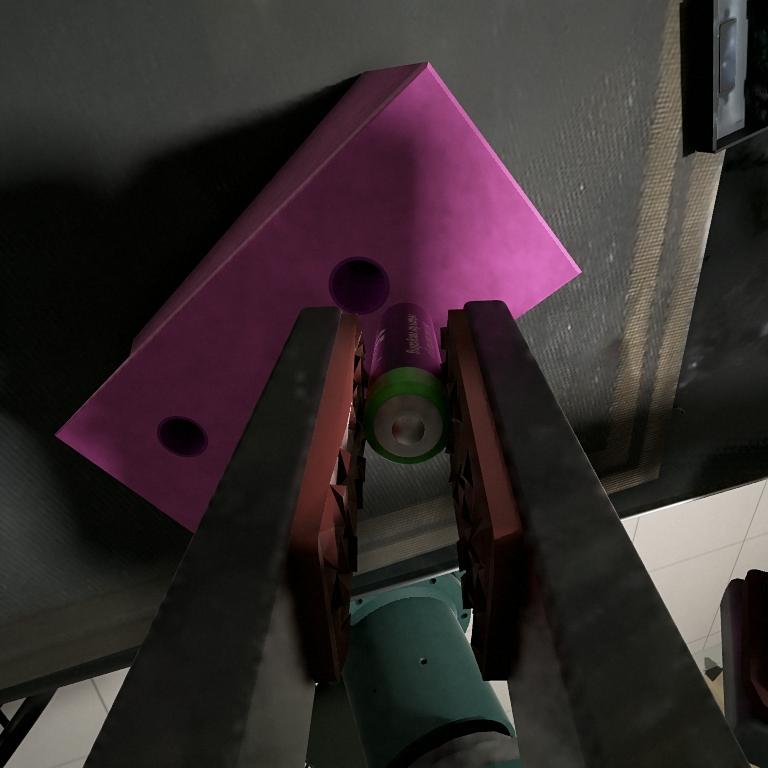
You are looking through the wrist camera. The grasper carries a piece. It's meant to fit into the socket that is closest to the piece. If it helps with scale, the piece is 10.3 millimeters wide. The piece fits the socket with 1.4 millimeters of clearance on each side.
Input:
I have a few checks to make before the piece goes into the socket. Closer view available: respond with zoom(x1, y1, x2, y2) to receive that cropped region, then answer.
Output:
zoom(250, 150, 560, 460)
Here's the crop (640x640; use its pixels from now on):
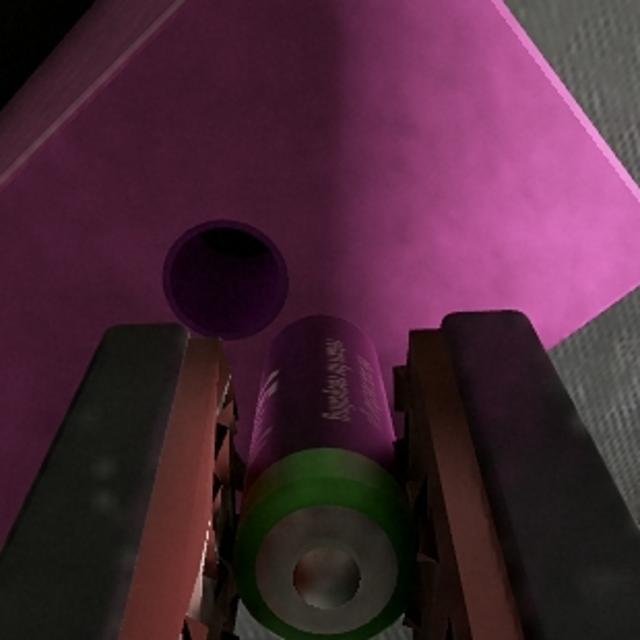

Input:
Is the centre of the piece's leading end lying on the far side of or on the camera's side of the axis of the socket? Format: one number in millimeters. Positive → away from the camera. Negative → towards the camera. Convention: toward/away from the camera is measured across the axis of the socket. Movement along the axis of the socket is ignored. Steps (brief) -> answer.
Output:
Leading end at (321, 368), socket at (225, 281)
Gap along the axis ≈ 31.9 mm
Pushed straight in, it lands at (322, 251)
Its miss has a component of 42.1 px towards the camera
Scale that way ≈ 8.26 px/mm
Offset = 42.1 / 8.26 = 5.1 mm
Answer: -5.1

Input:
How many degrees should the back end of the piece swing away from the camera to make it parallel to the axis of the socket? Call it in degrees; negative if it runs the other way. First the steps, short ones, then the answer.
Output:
If it were straight, the piece would be seen about 25° from end-on
It's seen about 15° from end-on
Its back end leans 25 - 15 = 10° towards the camera, so its leading end points away from the camera
Answer: 10

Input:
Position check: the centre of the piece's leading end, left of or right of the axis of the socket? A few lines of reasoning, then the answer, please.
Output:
Leading end at (321, 368), socket at (225, 281)
Gap along the axis ≈ 31.9 mm
Pushed straight in, it lands at (322, 251)
Its miss has a component of 93.0 px right
Scale that way ≈ 8.62 px/mm
Offset = 93.0 / 8.62 = 10.8 mm
Answer: right

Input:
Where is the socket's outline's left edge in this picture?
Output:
(169, 274)

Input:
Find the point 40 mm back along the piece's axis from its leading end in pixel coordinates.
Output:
(325, 547)
